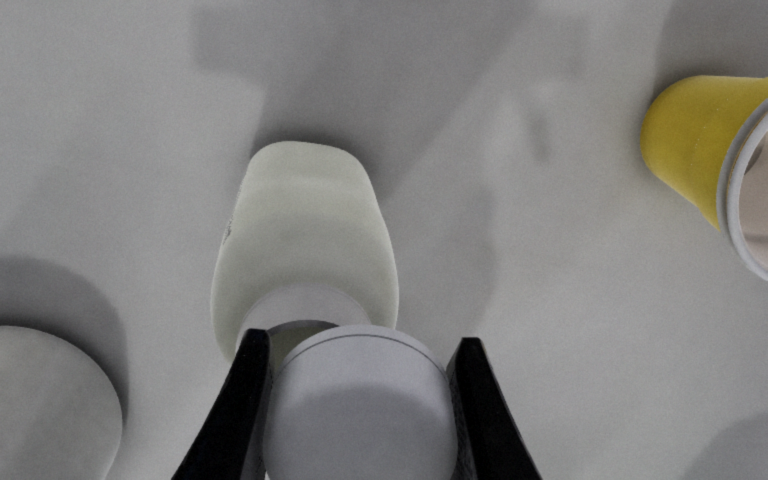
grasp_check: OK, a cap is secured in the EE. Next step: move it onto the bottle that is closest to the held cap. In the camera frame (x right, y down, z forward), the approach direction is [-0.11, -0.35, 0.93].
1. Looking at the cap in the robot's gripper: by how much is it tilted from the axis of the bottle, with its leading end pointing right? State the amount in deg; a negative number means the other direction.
+5

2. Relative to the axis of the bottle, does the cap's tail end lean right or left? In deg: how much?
5 degrees left

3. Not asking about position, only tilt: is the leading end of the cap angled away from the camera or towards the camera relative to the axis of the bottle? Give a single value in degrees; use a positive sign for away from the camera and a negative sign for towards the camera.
-5
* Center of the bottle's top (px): (307, 386)
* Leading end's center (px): (361, 399)
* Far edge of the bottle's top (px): (312, 448)
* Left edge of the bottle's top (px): (230, 393)
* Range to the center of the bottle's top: 15.3 cm
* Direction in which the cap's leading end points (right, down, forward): [-0.03, -0.44, 0.90]
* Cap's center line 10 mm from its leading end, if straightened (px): (365, 427)
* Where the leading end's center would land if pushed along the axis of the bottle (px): (358, 384)
